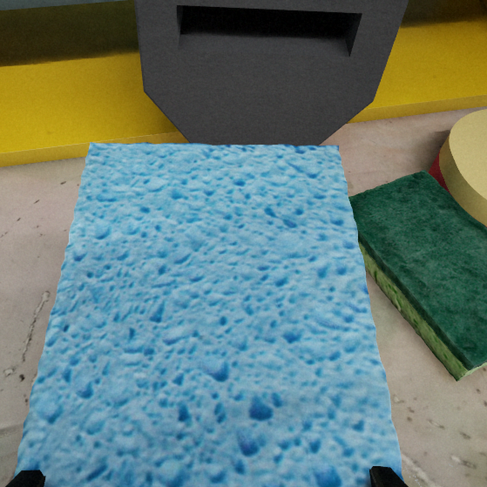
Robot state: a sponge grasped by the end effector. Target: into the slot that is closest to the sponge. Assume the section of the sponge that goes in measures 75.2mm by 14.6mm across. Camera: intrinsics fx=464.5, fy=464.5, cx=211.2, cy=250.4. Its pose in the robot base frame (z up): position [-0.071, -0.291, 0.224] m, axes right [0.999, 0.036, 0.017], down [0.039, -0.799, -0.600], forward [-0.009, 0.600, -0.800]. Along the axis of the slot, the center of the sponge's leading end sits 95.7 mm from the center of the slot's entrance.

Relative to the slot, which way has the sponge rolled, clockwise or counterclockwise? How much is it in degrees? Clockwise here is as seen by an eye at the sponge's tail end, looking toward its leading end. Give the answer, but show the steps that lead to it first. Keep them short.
Across its leading end, its midline runs from [93, 157] to [333, 159]
Matched to the slot, that would run from [93, 155] to [332, 161]
So it's rolled about 1° counterclockwise
=> counterclockwise, 1 degree

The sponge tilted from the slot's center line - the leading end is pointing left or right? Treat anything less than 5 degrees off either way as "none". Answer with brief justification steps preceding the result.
Leading end at [213, 158]
50 mm back along its center line: [211, 300]
If it were straight, that would be at [206, 295]
The difference has a component of 4.0 px right
At about 3.99 px/mm, that's 4.0 / 3.99 = 1.0 mm
Its tail end leans asin(1.0 / 50) = 1° that way, so its leading end points left
=> none

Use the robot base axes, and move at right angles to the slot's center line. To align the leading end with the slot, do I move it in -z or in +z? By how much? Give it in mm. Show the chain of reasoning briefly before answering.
Move right ≈ 19.9 mm, along [1.00, 0.00, 0.08]
Move away from the camera ≈ 11.2 mm, along [0.08, 0.00, -1.00]
z: 19.9 × 0.08 + 11.2 × -1.0 = -9.6 mm
=> -z, 9.6 mm

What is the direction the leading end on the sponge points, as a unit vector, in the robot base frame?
[-0.02, 1.00, 0.05]

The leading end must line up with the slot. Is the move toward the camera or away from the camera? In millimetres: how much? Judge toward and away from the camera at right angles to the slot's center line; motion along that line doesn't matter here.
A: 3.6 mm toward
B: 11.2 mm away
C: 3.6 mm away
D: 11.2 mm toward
B

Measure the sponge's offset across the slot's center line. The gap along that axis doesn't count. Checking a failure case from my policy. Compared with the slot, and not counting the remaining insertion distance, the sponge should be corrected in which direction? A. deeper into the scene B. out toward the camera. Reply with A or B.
A

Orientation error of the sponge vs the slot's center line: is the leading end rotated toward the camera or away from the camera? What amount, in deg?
toward, 3 degrees

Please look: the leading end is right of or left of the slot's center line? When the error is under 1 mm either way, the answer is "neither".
left

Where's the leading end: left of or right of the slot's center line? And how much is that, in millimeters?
left, 19.9 mm

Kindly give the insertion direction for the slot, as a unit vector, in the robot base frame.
[0.00, 1.00, 0.00]

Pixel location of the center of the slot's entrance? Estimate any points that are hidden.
[266, 32]

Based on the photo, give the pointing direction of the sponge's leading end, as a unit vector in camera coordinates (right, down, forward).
[0.01, -0.83, 0.56]

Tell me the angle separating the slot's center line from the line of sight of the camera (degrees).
28 degrees

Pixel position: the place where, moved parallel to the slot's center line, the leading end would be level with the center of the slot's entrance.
[220, 9]
